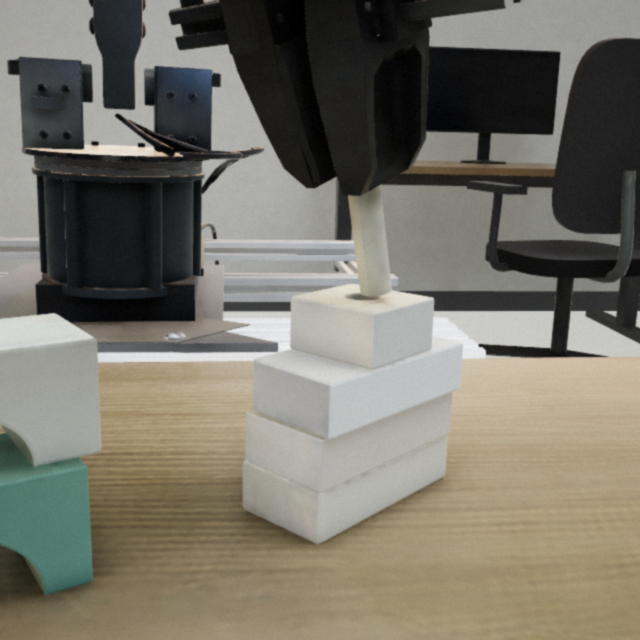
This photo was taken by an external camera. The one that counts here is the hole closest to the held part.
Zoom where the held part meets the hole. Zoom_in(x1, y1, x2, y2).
zoom_in(310, 170, 470, 330)
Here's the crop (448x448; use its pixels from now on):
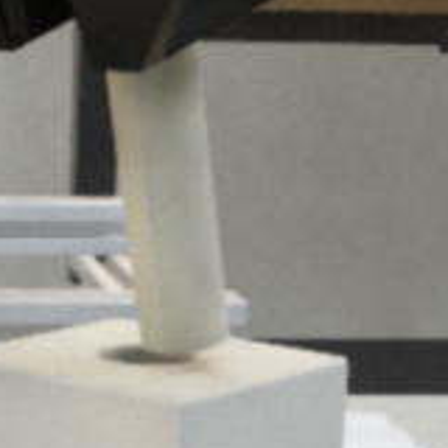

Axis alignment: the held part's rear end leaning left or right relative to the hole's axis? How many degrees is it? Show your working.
Lower end at (184, 338)
20 mm back along its center line: (161, 143)
If it were straight, that would be at (193, 135)
The difference has a component of 31.6 px left
At about 10.42 px/mm, that's 31.6 / 10.42 = 3.0 mm
Its rear end leans asin(3.0 / 20) = 9° that way, so its lower end points right
So: Left, 9°

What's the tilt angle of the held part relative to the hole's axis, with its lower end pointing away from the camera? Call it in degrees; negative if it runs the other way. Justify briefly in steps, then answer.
If it were straight, the held part would be seen about 79° from end-on
It's seen about 70° from end-on
Its rear end leans 79 - 70 = 9° toward the camera, so its lower end points away from the camera
So: 9

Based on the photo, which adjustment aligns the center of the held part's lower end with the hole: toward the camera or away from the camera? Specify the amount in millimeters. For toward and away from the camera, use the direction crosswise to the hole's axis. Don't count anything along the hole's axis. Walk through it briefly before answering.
Lower end at (184, 338), hole at (145, 354)
Gap along the axis ≈ 2.4 mm
Pushed straight in, it lands at (183, 362)
Its miss has a component of 6.3 px toward the camera
Scale that way ≈ 2.0 px/mm
Offset = 6.3 / 2.0 = 3.2 mm
So: Away, 3.2 mm

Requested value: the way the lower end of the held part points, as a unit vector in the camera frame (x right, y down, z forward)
[0.14, 0.92, 0.36]

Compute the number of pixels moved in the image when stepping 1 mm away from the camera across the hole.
2.0

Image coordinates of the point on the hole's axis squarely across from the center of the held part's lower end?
(146, 331)
